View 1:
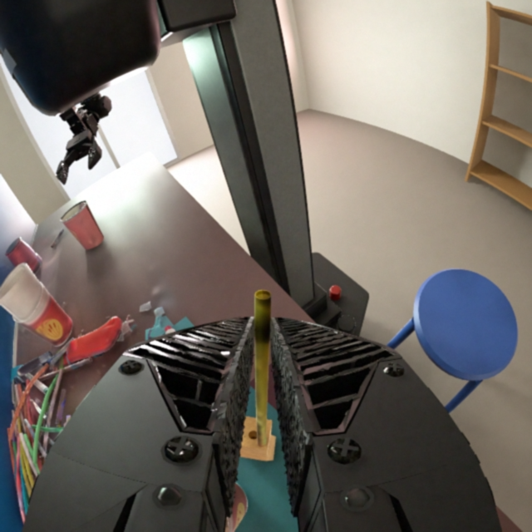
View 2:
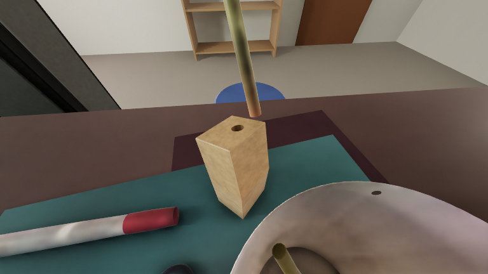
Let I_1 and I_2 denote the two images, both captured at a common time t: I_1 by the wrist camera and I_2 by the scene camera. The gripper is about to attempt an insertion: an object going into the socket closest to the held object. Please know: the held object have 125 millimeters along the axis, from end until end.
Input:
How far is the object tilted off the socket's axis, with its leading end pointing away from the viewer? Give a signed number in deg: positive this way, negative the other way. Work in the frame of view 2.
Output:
-3
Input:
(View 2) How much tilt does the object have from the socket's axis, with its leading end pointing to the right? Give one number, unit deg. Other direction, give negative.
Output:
5
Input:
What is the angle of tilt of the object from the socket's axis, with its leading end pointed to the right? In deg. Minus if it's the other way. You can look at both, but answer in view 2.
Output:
5
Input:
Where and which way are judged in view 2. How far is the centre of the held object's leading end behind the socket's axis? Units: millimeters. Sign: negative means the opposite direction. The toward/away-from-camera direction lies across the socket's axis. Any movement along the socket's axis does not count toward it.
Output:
0.5
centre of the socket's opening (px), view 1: [253, 434]
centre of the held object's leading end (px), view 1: [261, 443]
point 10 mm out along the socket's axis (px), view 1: [253, 430]
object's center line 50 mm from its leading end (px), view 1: [261, 408]
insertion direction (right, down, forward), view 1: [-0.02, 0.83, 0.55]
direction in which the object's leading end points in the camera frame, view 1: [-0.02, 0.88, 0.47]
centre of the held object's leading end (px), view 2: [255, 114]
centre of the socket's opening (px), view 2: [237, 128]
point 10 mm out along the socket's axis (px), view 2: [234, 110]
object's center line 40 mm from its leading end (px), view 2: [236, 20]
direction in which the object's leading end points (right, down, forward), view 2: [0.23, 0.85, 0.48]
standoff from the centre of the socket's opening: 5.7 mm
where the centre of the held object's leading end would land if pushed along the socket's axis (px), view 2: [256, 124]
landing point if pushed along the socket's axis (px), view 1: [261, 445]
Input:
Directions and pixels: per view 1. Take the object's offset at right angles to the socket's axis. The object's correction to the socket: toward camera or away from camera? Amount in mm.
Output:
Away from camera, 8.7 mm.
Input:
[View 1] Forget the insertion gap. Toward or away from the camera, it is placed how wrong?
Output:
Too much toward the camera
